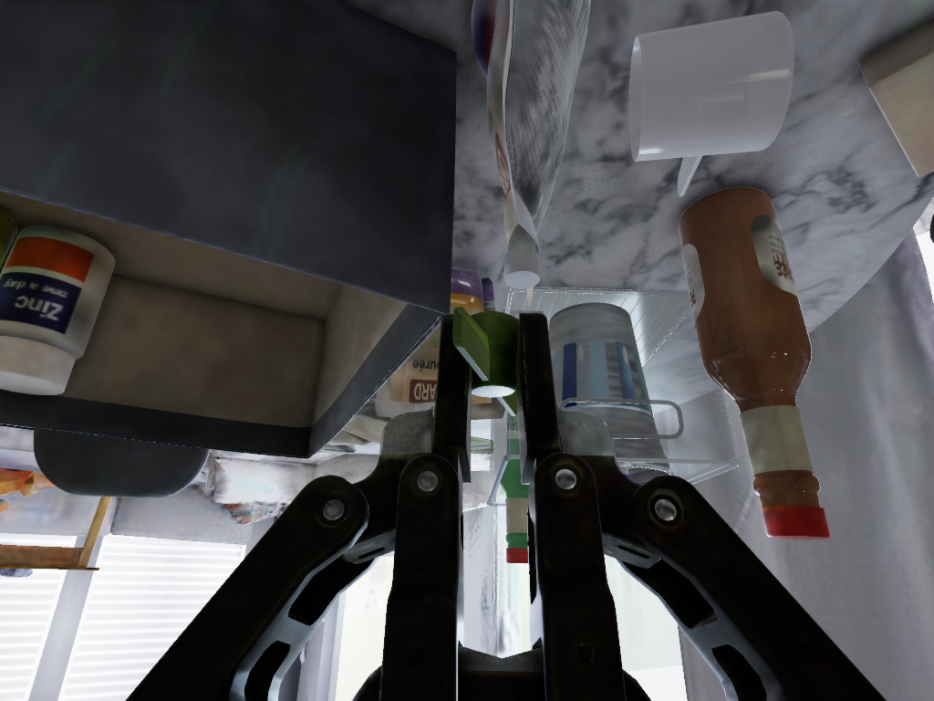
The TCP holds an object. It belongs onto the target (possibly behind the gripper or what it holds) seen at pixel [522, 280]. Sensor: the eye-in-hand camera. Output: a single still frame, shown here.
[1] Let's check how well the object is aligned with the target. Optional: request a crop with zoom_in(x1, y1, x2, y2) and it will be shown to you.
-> zoom_in(420, 260, 590, 430)
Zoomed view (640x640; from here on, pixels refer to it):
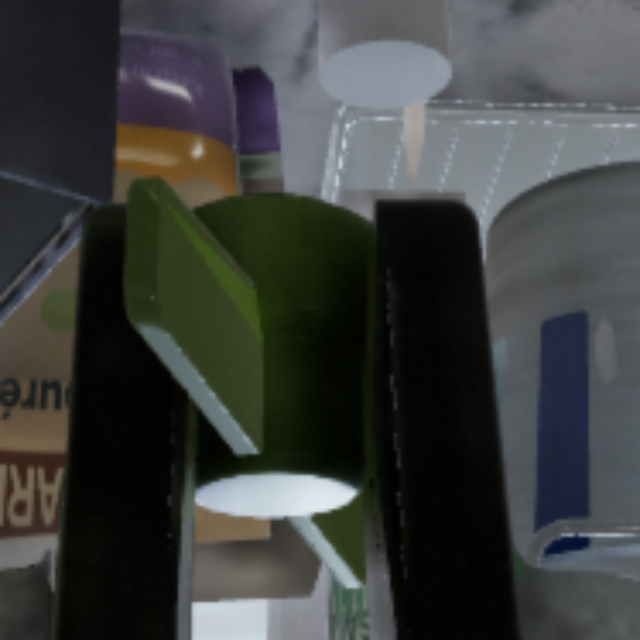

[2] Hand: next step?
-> Move the object 8.8 mm right and 3.5 mm to the near side. Then push it straight on.

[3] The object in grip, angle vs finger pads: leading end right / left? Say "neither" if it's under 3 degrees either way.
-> neither
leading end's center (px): (266, 228)
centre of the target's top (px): (385, 76)
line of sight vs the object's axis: 66 degrees
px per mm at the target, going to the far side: 7.0
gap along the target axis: 10.7 mm
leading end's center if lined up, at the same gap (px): (387, 206)
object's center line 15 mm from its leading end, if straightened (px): (265, 419)
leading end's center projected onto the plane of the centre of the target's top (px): (267, 101)
